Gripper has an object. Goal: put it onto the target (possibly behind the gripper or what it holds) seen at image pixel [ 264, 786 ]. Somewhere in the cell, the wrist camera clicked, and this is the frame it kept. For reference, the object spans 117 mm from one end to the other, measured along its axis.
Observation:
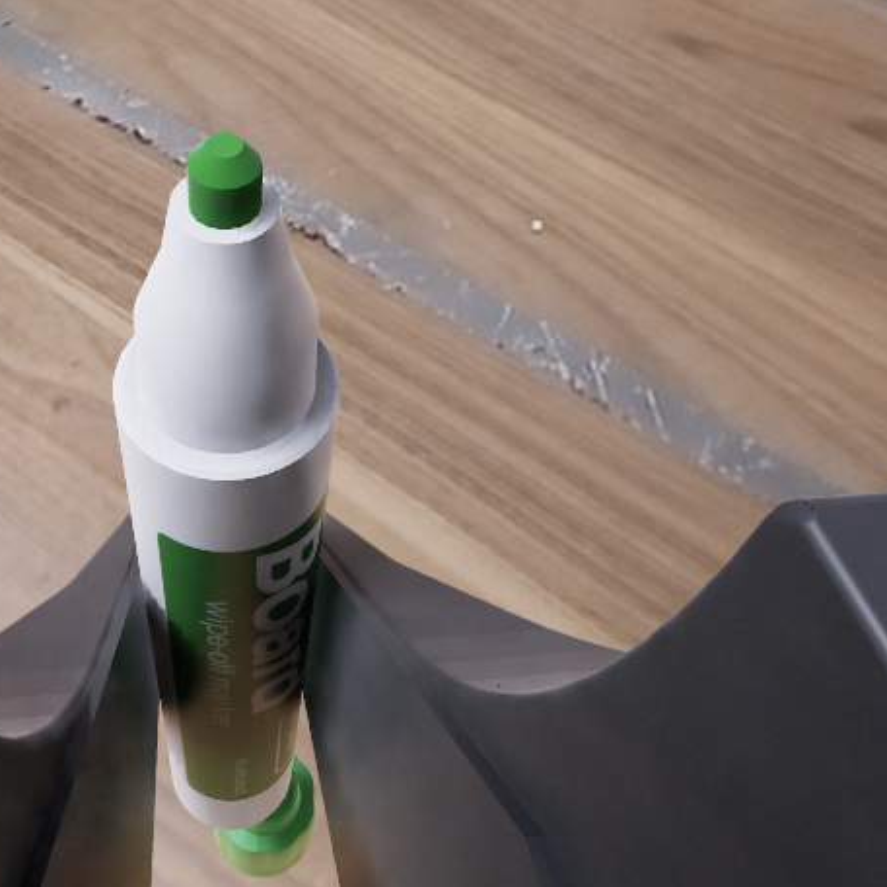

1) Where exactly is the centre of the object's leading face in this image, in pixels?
[232, 766]

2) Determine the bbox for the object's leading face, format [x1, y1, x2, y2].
[172, 707, 291, 831]

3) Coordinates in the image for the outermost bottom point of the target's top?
[263, 824]

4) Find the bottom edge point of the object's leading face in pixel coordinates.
[230, 831]

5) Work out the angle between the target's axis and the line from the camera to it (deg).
12 degrees

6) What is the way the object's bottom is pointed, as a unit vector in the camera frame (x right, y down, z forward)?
[-0.03, 0.65, 0.76]

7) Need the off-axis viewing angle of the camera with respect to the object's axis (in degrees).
17 degrees

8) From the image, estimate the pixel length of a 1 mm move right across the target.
6.5

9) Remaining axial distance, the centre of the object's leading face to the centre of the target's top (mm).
Hard to tell from nearly end-on: probably 0 to 19 mm. A look from the side would settle it.

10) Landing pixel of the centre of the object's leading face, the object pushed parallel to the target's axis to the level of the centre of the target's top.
[233, 788]

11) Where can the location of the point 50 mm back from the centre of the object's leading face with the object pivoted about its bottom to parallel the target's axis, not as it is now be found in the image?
[223, 652]

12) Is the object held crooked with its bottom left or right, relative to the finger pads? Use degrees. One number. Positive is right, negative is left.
0

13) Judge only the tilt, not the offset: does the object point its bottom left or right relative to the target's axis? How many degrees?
Left, 1 degree

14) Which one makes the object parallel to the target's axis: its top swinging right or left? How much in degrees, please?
Left, 1 degree

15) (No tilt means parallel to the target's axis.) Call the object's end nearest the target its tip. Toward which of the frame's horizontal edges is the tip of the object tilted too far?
Toward the bottom edge

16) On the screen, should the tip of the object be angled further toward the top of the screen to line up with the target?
Yes
